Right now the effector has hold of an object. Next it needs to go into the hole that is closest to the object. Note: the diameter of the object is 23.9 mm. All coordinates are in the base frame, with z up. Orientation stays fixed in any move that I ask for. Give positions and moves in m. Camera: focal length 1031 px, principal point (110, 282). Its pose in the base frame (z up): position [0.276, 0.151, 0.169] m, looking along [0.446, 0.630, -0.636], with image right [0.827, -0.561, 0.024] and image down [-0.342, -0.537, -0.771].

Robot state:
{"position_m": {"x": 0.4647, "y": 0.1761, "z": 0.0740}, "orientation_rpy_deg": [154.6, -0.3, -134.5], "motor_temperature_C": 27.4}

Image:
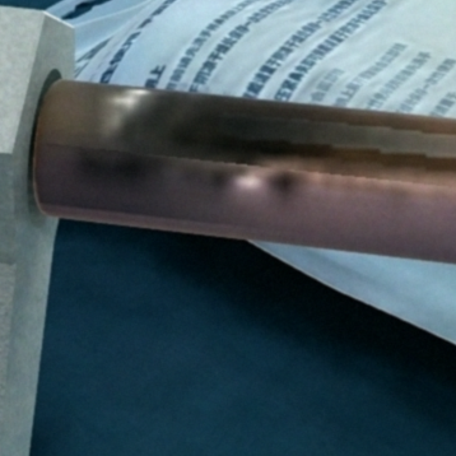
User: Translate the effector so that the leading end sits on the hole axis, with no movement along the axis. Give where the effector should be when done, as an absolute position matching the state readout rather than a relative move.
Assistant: {"x": 0.4660, "y": 0.1774, "z": 0.0723}
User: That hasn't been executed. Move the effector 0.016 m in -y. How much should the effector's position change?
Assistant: {"x": 0.0000, "y": -0.0160, "z": 0.0000}
